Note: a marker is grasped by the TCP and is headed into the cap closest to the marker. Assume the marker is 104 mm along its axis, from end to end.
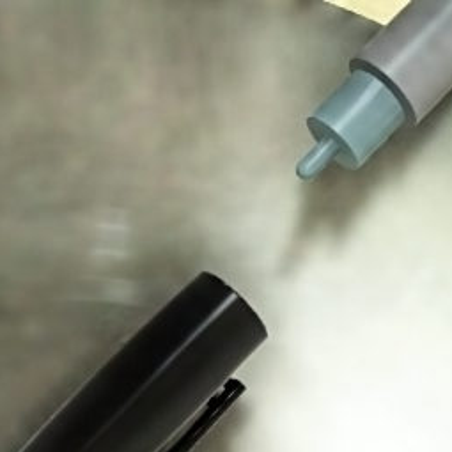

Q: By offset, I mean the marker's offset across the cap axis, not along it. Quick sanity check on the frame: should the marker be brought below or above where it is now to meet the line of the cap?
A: Below
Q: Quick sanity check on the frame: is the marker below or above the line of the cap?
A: Above
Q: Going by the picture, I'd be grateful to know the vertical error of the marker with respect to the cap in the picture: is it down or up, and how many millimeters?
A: Up, 6 mm
